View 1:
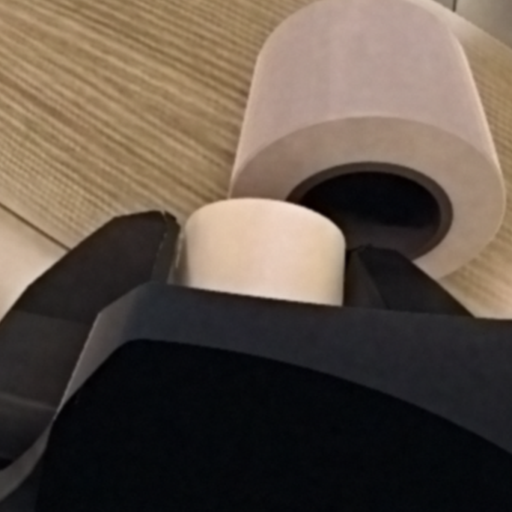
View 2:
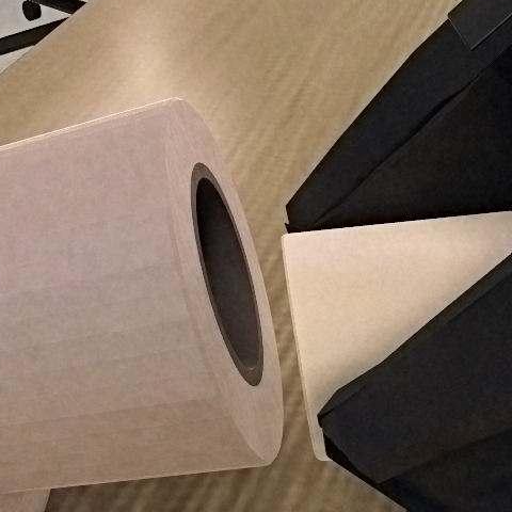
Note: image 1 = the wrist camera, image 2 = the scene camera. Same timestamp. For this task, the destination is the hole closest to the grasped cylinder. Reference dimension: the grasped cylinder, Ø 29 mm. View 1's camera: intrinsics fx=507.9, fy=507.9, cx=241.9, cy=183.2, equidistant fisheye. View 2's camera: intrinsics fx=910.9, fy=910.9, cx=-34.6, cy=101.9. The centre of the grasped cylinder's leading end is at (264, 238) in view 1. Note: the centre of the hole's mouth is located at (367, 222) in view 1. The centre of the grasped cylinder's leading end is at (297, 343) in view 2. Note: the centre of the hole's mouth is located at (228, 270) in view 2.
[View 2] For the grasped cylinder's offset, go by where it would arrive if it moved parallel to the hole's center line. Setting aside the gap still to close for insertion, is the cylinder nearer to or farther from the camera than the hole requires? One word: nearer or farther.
nearer
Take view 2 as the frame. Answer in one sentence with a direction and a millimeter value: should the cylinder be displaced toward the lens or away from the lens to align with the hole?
It should be displaced 17 mm away from the lens.
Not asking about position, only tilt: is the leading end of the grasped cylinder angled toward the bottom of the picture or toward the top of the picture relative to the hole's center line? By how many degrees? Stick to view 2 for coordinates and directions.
up, 6 degrees
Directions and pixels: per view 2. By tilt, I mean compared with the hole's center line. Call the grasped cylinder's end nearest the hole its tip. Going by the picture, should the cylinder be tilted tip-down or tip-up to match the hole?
tip-down
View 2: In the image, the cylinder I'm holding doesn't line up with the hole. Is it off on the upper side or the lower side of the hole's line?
lower
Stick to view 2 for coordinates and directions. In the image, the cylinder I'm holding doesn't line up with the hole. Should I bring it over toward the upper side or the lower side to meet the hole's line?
upper
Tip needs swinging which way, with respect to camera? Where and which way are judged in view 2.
Away from the camera.
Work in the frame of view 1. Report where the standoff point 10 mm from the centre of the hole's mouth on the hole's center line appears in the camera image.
(367, 264)
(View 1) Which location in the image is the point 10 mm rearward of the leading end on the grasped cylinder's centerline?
(258, 289)
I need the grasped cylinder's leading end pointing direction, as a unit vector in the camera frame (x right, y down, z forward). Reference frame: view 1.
[0.13, -0.84, 0.53]
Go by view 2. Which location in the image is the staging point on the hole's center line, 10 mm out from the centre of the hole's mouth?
(293, 258)
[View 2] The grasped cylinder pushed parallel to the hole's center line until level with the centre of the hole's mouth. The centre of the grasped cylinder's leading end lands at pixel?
(223, 355)
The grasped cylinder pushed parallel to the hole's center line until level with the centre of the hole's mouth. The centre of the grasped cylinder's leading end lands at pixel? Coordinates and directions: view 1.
(270, 196)
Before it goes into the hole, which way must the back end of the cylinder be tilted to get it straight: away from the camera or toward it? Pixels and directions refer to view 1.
The back end must be tilted 9° toward the camera.
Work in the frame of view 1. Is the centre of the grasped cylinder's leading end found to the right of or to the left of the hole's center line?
left
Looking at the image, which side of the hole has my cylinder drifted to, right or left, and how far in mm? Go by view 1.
Left, 19 mm
